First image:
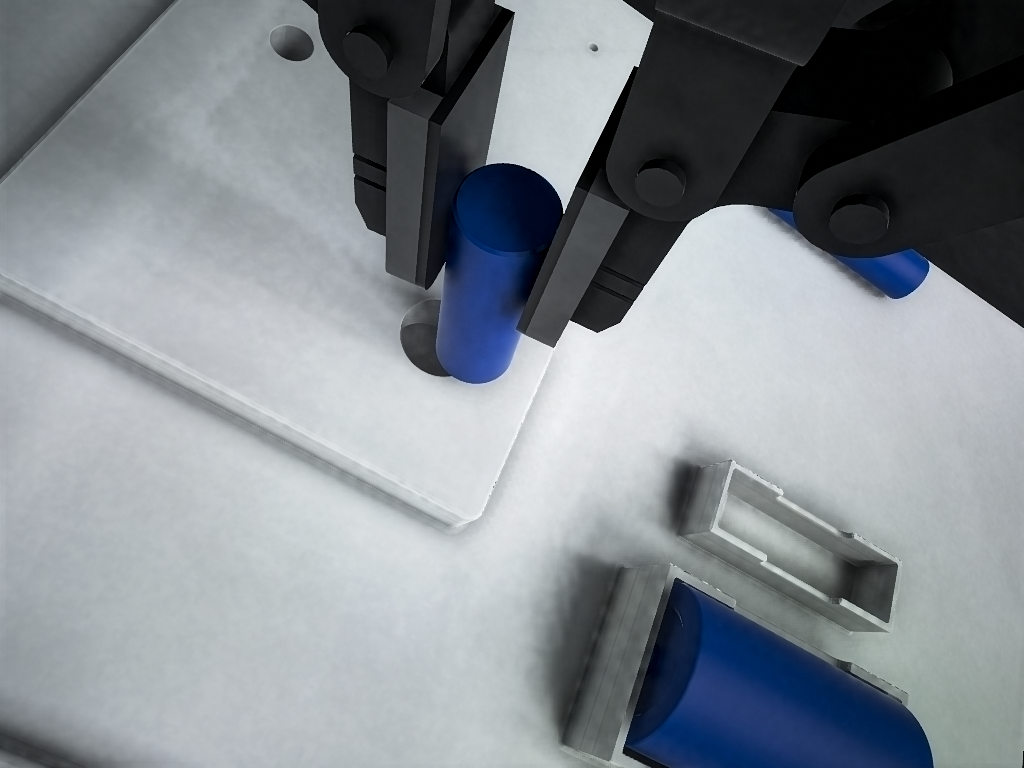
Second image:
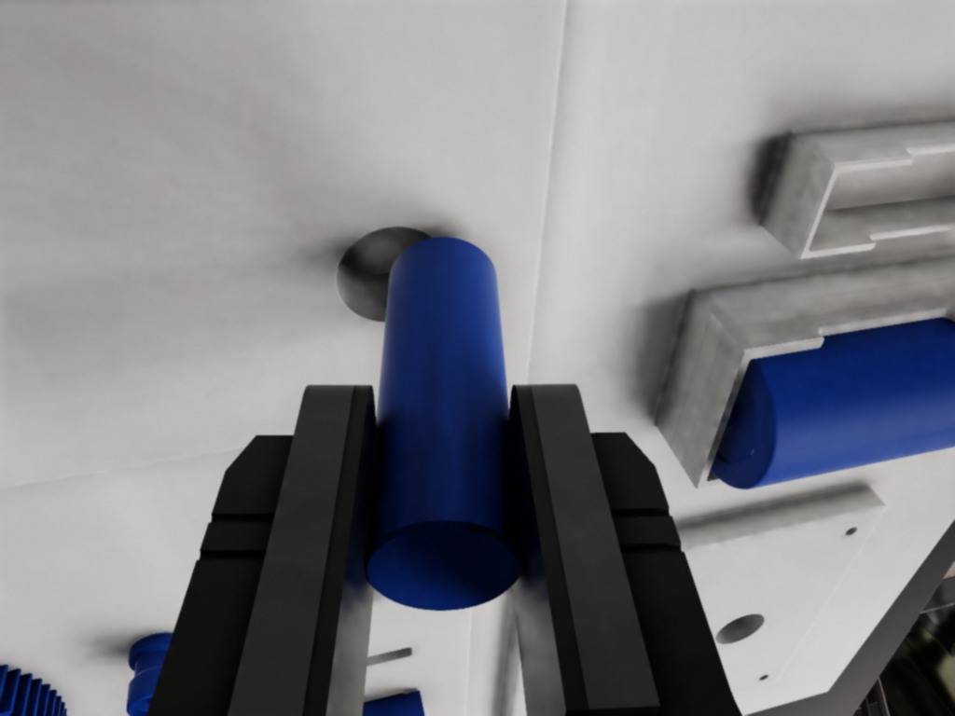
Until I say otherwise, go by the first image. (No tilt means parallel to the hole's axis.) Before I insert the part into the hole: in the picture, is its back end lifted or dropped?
Lifted
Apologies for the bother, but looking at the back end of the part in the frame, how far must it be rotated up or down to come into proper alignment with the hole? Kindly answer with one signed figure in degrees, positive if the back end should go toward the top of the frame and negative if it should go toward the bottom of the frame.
-4°
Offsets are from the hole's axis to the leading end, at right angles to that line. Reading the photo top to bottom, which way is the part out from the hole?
Toward the bottom
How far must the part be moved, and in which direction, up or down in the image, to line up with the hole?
2.6 mm up
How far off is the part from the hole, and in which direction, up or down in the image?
2.6 mm down
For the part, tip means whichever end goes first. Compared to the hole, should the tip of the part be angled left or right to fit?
Left.
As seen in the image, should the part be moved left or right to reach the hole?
Left
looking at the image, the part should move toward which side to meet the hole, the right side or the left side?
the left side
